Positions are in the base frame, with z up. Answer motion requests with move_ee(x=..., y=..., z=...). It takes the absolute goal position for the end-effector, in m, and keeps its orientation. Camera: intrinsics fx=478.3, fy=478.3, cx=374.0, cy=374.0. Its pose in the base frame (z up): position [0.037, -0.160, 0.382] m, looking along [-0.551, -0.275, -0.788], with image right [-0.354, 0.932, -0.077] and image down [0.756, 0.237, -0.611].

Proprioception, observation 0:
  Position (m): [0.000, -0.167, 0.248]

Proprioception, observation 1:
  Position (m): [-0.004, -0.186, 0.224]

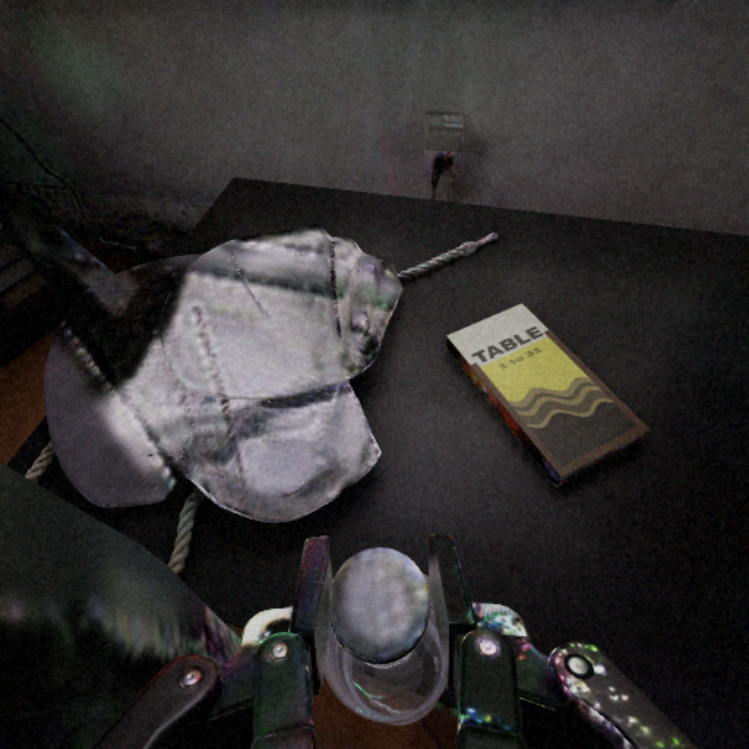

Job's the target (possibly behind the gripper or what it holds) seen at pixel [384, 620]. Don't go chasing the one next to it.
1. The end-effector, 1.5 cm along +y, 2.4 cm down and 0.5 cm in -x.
move_ee(x=-0.009, y=-0.171, z=0.200)
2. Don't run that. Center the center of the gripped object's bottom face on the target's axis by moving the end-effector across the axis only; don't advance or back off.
move_ee(x=-0.007, y=-0.188, z=0.224)
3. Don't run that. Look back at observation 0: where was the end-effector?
[0.000, -0.167, 0.248]
